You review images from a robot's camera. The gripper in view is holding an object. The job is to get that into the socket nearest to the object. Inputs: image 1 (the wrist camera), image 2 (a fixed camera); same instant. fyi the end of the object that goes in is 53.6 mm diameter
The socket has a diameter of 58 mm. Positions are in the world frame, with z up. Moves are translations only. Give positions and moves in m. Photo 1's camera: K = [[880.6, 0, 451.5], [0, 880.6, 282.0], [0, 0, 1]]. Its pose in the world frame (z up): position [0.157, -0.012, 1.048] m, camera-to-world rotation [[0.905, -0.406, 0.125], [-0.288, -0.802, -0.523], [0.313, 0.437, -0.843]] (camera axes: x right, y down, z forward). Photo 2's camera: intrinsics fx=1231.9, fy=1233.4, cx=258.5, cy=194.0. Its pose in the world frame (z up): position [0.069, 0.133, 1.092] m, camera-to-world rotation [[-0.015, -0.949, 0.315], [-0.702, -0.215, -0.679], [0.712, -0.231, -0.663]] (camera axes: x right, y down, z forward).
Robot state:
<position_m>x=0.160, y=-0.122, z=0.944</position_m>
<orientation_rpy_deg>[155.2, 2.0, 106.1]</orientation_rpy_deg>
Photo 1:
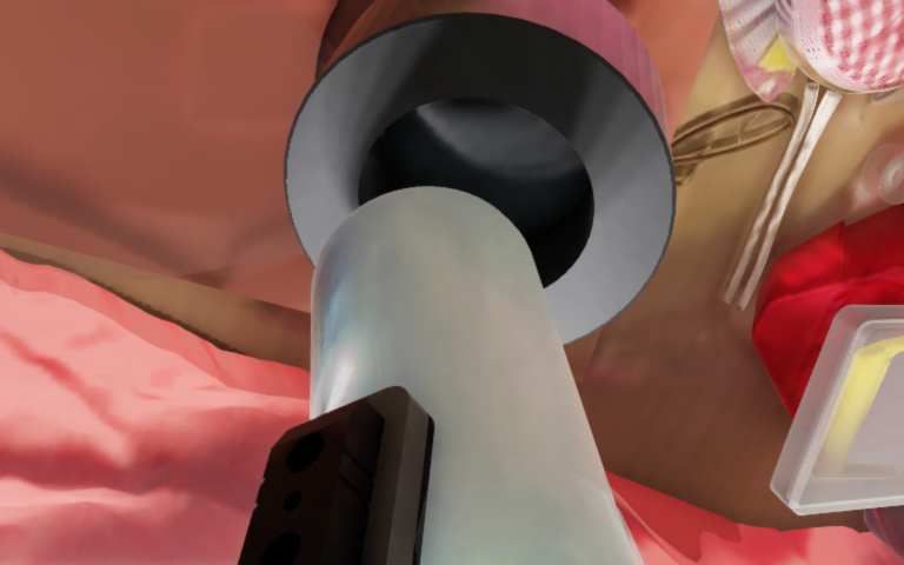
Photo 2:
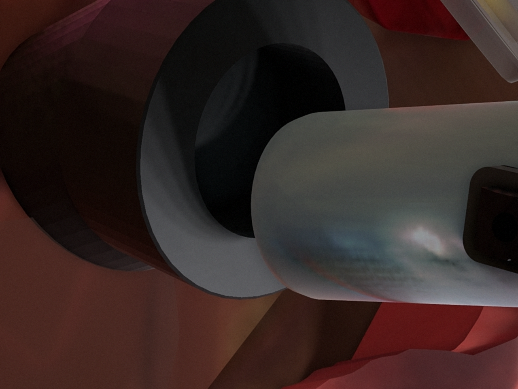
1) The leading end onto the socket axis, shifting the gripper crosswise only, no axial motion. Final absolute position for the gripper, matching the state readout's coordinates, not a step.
x=0.173, y=-0.112, z=0.951

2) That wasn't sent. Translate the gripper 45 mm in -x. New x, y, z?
x=0.115, y=-0.122, z=0.944
